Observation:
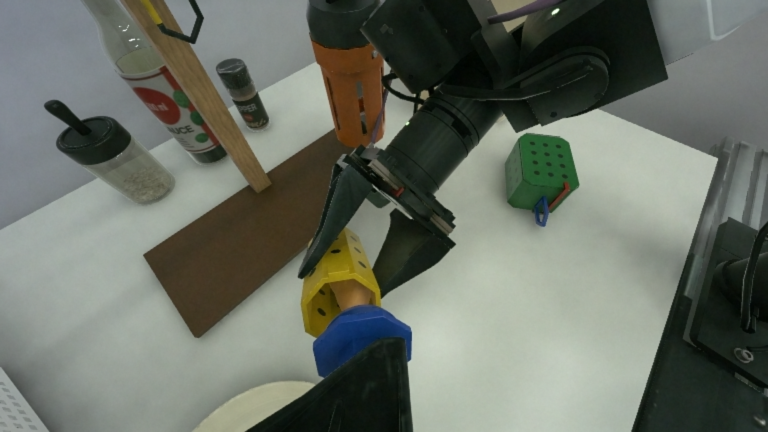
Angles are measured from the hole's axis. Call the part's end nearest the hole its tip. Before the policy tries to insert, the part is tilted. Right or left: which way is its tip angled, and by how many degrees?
Right, 4.2 degrees

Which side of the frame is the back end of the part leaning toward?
Left

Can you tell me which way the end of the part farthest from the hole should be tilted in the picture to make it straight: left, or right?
Right

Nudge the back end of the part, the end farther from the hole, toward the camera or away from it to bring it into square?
Toward the camera

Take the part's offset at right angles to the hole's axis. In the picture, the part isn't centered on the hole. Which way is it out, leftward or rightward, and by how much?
Rightward, 8.6 mm

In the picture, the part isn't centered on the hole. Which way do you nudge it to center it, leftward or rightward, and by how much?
Leftward, 8.6 mm
